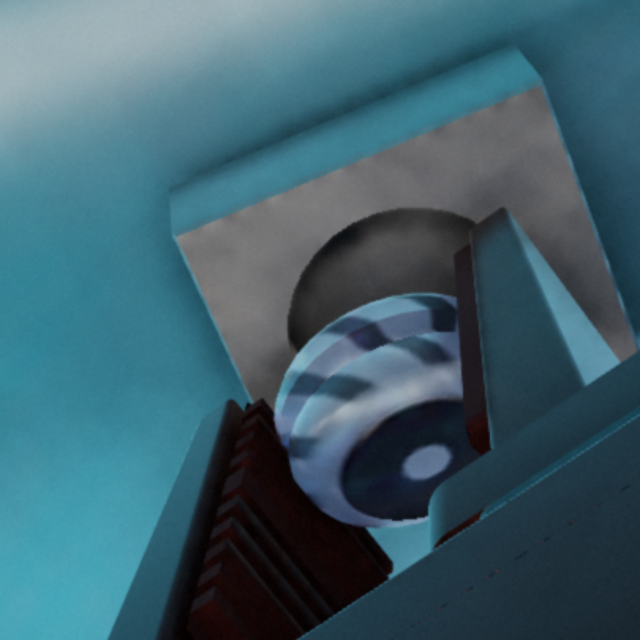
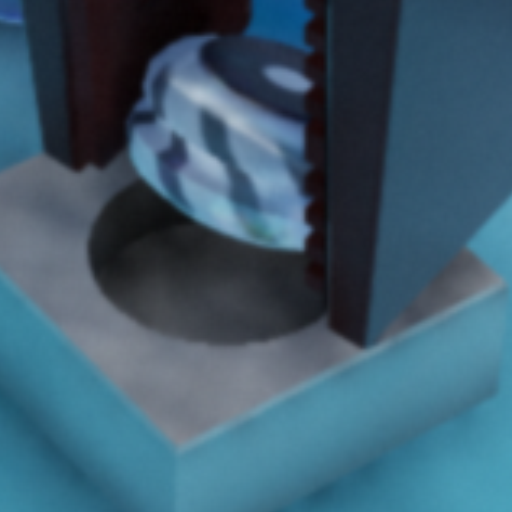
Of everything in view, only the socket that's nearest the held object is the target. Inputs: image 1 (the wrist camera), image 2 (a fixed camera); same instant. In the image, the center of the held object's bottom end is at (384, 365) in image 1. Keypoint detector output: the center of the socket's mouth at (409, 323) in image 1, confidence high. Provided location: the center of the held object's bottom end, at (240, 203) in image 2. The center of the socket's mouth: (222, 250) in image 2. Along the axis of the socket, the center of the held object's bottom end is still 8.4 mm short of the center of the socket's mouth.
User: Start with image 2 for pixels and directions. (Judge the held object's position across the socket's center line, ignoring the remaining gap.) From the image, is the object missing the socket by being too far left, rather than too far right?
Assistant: No
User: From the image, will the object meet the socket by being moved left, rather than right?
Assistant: Yes
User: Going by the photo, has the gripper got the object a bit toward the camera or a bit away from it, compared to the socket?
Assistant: A bit toward the camera, 3.2 mm.
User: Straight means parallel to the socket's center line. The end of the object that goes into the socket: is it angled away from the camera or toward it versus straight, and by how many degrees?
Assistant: Toward the camera, 17.9°
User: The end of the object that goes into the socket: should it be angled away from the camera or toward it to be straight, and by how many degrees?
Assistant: Away from the camera, 17.9°
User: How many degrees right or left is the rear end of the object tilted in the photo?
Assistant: 17.5° right.
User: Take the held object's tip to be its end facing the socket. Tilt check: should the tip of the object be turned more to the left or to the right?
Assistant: right
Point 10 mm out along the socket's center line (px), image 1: (425, 366)
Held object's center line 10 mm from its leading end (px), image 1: (419, 445)
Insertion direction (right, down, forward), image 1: [-0.09, -0.36, 0.93]
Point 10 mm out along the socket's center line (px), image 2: (225, 163)
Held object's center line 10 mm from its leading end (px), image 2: (280, 99)
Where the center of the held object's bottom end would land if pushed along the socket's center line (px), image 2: (237, 277)
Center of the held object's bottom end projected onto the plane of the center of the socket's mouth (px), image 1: (373, 329)
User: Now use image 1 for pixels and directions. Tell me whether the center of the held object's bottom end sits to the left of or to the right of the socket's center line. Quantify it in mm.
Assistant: 3.5 mm left
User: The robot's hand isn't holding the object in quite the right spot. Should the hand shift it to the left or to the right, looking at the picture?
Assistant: It should shift it to the right.
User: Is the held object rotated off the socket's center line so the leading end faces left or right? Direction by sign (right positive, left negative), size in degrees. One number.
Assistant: -4.1
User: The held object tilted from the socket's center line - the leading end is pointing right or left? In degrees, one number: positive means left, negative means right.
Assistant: 4.1
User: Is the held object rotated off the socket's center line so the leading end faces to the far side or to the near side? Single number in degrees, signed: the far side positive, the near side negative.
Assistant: -24.5
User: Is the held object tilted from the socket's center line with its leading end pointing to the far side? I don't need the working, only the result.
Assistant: No
